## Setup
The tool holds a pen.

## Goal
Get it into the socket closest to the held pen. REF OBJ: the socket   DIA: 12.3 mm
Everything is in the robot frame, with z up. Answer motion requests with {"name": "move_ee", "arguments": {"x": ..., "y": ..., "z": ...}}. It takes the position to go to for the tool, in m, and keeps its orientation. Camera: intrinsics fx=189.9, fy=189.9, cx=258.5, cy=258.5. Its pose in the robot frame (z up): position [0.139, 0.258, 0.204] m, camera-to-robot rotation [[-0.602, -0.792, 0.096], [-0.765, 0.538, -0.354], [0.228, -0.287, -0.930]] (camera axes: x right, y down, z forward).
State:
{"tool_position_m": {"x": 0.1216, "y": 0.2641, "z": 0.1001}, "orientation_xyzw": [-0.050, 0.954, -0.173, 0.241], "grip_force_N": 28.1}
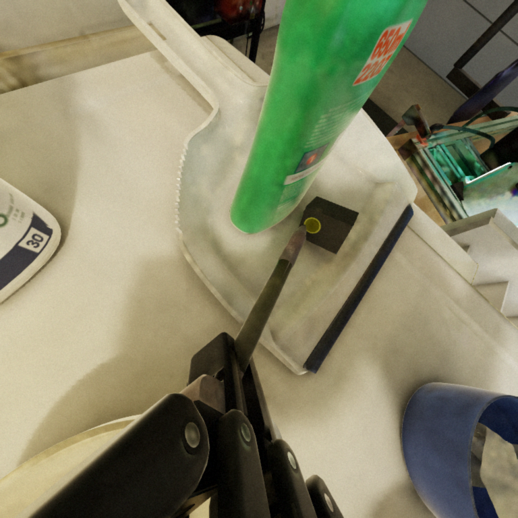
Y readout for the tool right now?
0.2641

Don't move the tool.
{"name": "move_ee", "arguments": {"x": 0.1216, "y": 0.2641, "z": 0.1001}}

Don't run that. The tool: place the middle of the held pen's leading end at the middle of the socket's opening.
{"name": "move_ee", "arguments": {"x": 0.1183, "y": 0.2553, "z": 0.0968}}
